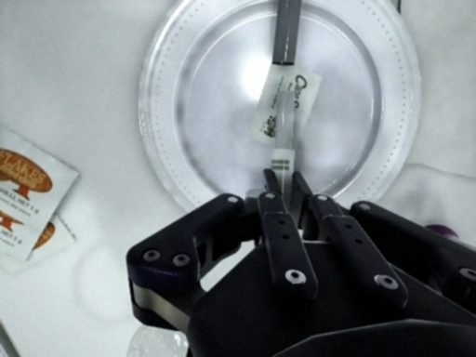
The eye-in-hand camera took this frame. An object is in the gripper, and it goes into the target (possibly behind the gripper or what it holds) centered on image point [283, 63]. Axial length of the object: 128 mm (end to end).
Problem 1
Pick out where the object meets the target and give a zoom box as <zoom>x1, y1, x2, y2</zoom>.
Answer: <zoom>230, 40, 370, 180</zoom>
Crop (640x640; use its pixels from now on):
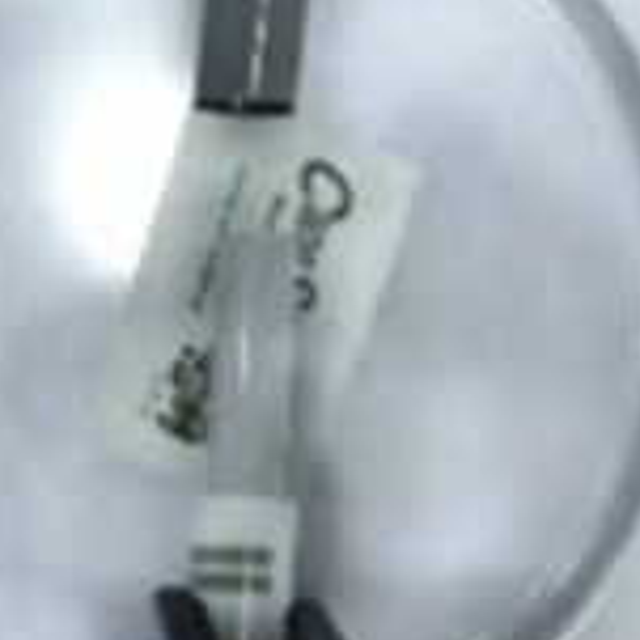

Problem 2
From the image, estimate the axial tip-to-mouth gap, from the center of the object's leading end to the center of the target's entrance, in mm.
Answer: 17.7

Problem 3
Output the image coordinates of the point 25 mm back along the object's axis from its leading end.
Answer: [247, 421]

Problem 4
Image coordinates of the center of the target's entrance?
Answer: [244, 107]

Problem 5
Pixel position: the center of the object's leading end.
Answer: [256, 242]

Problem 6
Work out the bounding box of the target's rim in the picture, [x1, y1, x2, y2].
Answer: [194, 99, 295, 115]

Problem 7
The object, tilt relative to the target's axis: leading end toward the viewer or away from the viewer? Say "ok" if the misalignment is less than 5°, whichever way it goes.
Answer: Away

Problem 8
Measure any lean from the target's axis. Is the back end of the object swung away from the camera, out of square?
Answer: No

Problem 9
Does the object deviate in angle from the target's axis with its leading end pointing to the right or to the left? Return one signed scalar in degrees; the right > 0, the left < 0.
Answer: -3

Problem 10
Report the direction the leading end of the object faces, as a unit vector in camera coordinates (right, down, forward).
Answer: [0.05, -1.00, -0.02]

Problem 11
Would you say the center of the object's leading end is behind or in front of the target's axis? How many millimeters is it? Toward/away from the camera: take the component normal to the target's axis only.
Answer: Can't tell exactly from this view: probably between 14.0 mm in front and 2.0 mm behind. I'd look again from closer, or from another side.

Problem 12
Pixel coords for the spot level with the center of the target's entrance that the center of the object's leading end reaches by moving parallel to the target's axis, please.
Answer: [272, 104]
